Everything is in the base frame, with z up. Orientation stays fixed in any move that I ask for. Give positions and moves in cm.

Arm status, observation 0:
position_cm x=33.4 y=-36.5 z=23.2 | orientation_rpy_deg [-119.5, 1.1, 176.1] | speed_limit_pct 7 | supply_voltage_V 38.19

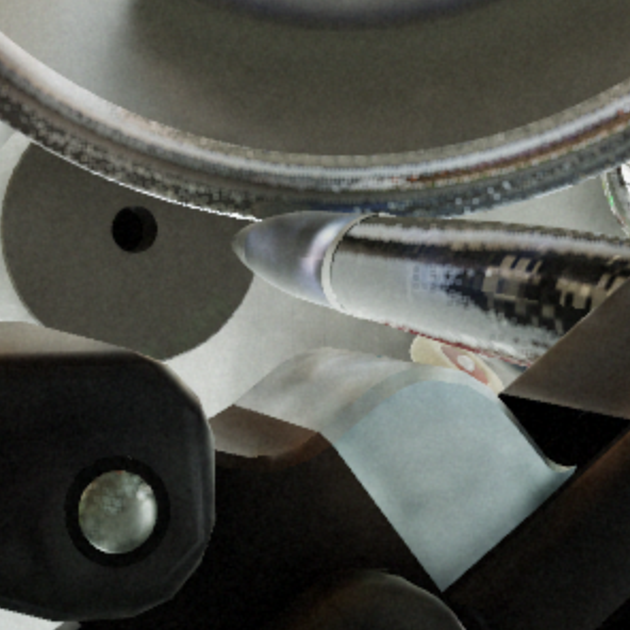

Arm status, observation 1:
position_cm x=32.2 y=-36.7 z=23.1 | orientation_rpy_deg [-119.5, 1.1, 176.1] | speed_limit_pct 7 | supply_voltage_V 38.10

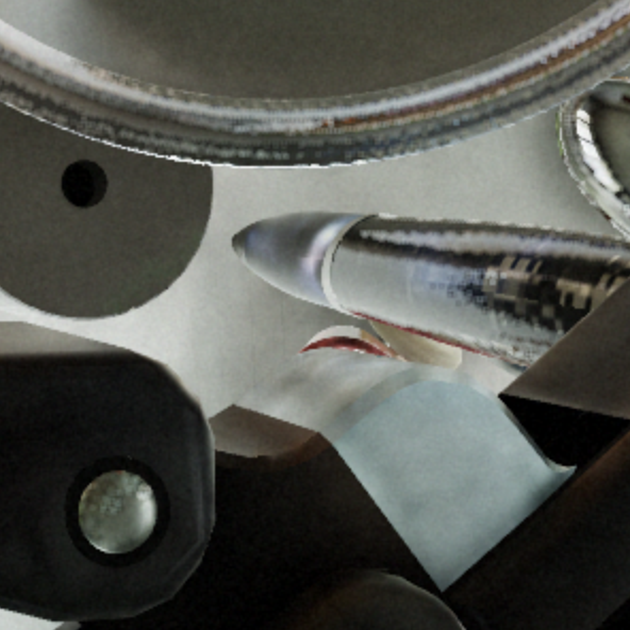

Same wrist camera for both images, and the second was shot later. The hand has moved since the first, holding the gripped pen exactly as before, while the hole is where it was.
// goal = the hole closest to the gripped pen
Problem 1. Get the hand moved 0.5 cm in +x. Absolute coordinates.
x=32.7 y=-36.7 z=23.1
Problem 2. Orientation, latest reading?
[-119.5, 1.1, 176.1]
